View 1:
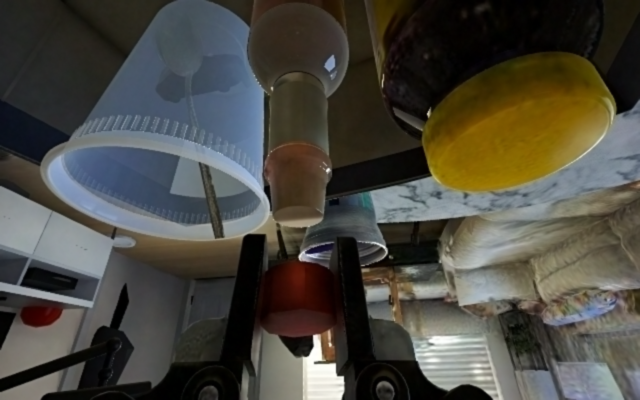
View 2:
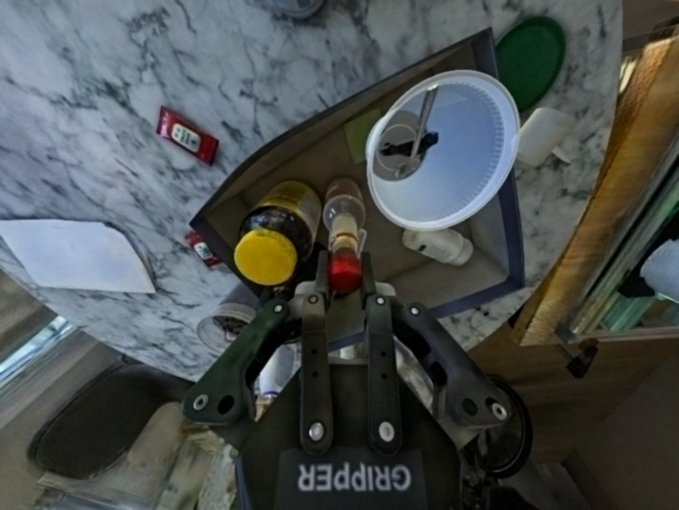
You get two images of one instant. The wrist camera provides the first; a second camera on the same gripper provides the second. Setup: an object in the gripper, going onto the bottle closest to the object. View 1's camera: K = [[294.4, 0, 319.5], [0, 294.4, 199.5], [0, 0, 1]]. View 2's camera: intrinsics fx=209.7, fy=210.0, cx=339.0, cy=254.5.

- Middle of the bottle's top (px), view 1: (298, 217)
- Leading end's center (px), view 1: (298, 279)
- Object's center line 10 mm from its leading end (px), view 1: (298, 309)
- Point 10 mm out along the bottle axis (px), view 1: (297, 244)
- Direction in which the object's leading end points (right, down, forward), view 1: [-0.04, -0.74, 0.67]
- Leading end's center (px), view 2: (344, 266)
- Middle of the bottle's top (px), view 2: (344, 256)
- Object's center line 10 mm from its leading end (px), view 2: (345, 277)
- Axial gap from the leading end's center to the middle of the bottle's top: 20.9 mm
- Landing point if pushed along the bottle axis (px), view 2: (344, 251)
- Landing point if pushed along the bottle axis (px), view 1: (299, 223)
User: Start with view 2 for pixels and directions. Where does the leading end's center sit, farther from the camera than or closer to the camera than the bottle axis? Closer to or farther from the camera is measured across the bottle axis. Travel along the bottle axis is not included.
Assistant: Closer
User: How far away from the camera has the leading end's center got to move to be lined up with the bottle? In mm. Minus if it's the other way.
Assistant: 4.7
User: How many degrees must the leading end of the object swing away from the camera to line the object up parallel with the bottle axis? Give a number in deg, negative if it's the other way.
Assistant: 13
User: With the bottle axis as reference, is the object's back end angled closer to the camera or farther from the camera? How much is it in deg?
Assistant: 13° farther
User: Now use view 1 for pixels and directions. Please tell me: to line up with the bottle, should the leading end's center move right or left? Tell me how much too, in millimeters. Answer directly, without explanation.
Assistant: 0.3 mm left
